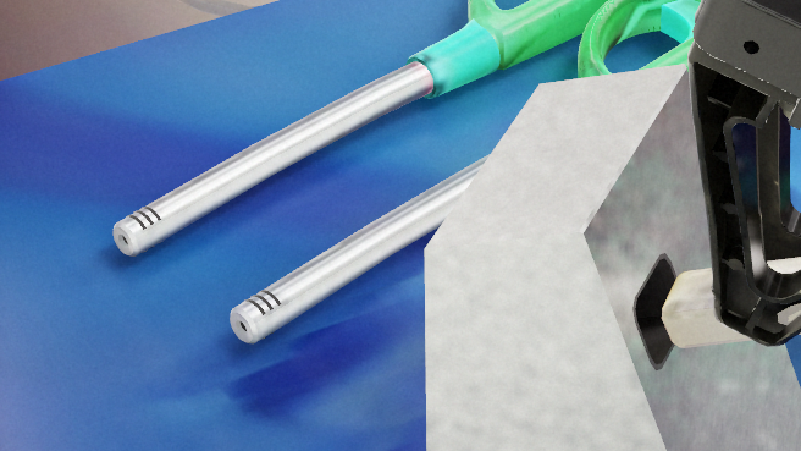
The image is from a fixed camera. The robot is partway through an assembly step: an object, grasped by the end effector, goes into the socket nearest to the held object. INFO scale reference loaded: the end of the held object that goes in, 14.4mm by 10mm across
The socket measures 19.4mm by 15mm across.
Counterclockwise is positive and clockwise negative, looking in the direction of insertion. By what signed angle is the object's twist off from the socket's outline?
+4°

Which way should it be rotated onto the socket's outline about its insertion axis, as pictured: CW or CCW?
CW

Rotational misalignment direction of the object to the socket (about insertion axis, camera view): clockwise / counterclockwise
counterclockwise

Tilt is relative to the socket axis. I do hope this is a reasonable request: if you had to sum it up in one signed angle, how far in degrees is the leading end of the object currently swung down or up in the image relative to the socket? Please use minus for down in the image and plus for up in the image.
-2°

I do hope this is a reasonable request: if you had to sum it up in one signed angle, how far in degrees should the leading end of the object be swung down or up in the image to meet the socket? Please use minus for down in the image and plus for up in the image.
+2°
